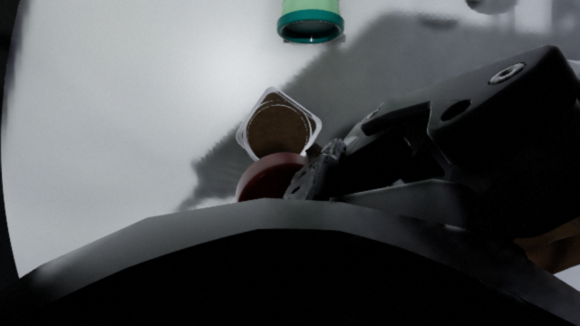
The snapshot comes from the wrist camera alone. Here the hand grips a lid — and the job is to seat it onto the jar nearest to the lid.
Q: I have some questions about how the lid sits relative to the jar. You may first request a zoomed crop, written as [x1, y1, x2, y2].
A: [110, 10, 400, 300]
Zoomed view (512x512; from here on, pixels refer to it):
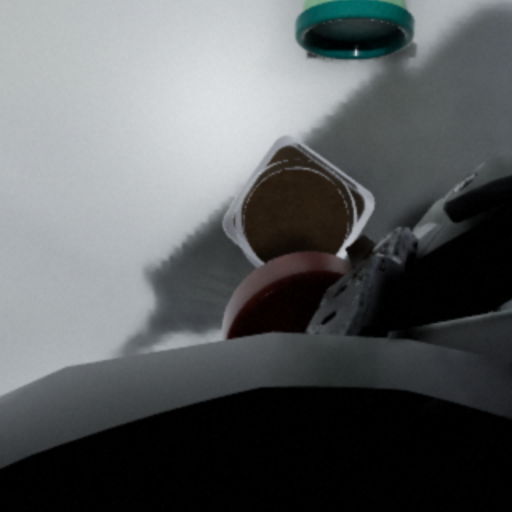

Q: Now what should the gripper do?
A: Tilt the lid's back end 10° left and 10° up in the image, pivoting on its leading end. Move the lid 2.8 mm left and 26.0 mm up in the image. Then push it straight on.
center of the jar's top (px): [296, 222]
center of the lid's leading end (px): [303, 328]
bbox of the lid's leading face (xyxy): [222, 251, 382, 397]
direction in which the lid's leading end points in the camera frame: [-0.18, -0.36, 0.92]
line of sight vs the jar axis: 6°
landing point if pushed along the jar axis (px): [305, 303]
